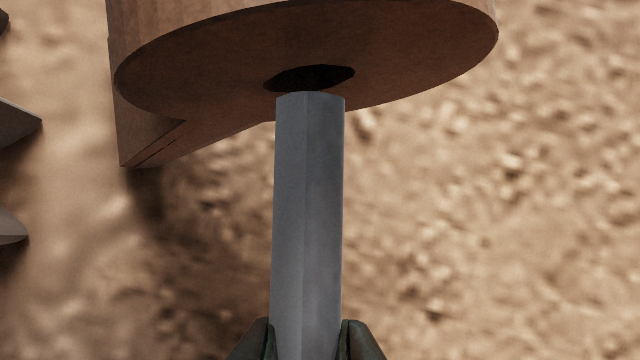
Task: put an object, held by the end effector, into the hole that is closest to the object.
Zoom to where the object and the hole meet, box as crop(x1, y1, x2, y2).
crop(170, 30, 500, 360)
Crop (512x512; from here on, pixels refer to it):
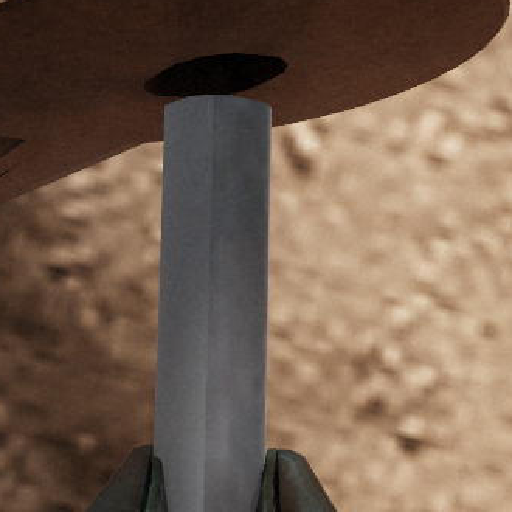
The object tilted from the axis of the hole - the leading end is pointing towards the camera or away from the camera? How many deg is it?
away, 1°
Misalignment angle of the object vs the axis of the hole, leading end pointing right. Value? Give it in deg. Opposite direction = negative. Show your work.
Leading end at [217, 109]
30 mm back along its center line: [211, 370]
If it were straight, that would be at [252, 367]
The difference has a component of 40.9 px left
At about 8.88 px/mm, that's 40.9 / 8.88 = 4.6 mm
Its rear end leans asin(4.6 / 30) = 9° that way, so its leading end points right
Answer: +9
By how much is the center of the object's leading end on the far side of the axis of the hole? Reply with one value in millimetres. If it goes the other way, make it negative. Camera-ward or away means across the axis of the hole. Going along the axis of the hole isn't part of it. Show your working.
Leading end at [217, 109], hole at [215, 77]
Gap along the axis ≈ 2.8 mm
Pushed straight in, it lands at [214, 85]
Its miss has a component of 8.0 px away from the camera
Scale that way ≈ 2.39 px/mm
Offset = 8.0 / 2.39 = 3.3 mm
Answer: +3.3
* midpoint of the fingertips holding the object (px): [208, 496]
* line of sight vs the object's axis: 76°
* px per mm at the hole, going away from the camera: 2.5
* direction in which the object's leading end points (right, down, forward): [0.02, -0.99, 0.11]
